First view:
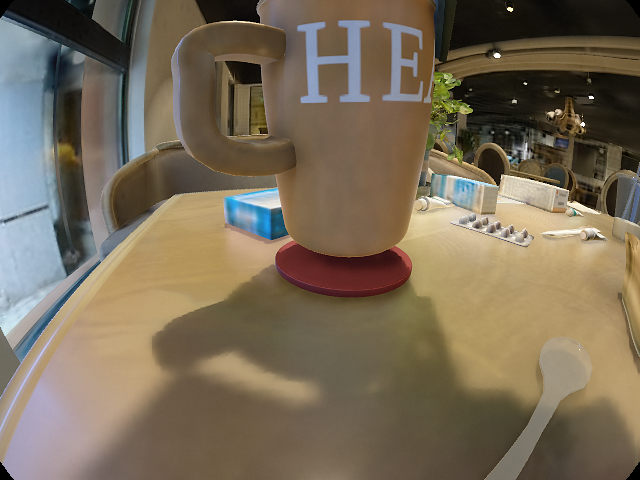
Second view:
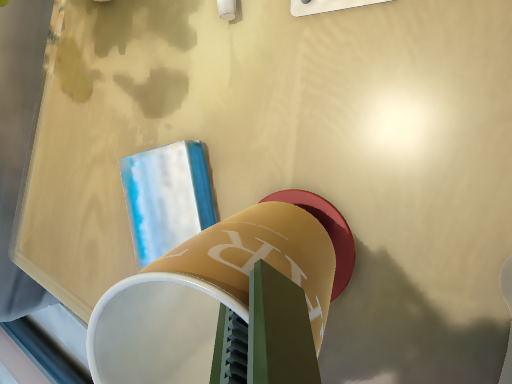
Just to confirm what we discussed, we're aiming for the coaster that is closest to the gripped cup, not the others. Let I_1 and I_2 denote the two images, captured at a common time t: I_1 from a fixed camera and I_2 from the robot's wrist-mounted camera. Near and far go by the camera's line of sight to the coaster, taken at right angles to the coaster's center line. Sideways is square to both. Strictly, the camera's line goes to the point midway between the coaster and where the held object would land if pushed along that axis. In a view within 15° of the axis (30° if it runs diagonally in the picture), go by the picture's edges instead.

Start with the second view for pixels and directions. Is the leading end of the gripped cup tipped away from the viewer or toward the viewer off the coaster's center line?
away
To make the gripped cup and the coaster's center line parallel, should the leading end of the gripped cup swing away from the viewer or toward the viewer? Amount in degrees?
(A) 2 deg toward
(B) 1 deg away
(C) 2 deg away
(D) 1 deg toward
A
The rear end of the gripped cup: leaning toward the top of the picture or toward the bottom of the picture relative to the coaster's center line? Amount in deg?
down, 12 deg
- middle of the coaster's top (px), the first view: (344, 254)
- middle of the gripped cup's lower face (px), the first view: (346, 223)
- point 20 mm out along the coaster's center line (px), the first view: (346, 224)
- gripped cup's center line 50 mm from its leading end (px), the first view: (347, 143)
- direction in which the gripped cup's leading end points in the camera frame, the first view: [0.02, 0.85, 0.53]
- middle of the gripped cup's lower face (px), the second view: (279, 254)
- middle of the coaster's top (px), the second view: (292, 250)
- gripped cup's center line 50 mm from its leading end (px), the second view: (253, 288)
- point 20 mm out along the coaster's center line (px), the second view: (281, 256)
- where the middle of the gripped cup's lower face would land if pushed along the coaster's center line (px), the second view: (291, 248)
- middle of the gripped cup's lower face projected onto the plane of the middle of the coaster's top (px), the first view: (344, 253)
